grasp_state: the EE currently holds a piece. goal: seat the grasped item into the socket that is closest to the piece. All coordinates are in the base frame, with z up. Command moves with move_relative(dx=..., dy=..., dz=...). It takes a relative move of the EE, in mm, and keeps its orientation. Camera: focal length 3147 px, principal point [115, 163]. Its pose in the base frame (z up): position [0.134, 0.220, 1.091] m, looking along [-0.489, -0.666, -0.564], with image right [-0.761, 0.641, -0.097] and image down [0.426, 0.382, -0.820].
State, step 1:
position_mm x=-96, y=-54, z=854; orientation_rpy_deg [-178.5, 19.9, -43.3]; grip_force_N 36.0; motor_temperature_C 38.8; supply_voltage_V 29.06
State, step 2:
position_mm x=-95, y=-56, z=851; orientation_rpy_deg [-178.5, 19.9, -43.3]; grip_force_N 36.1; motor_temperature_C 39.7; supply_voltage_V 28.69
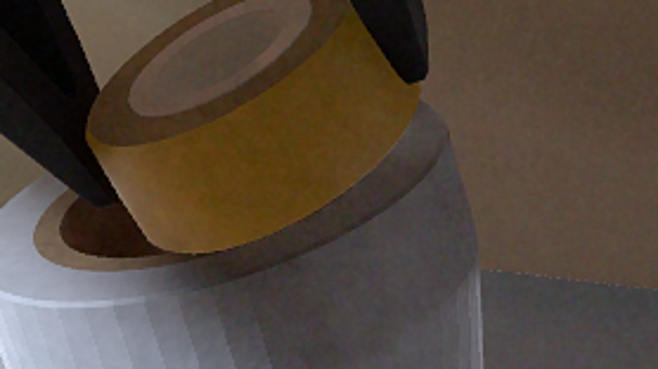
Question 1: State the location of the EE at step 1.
x=-96, y=-54, z=854
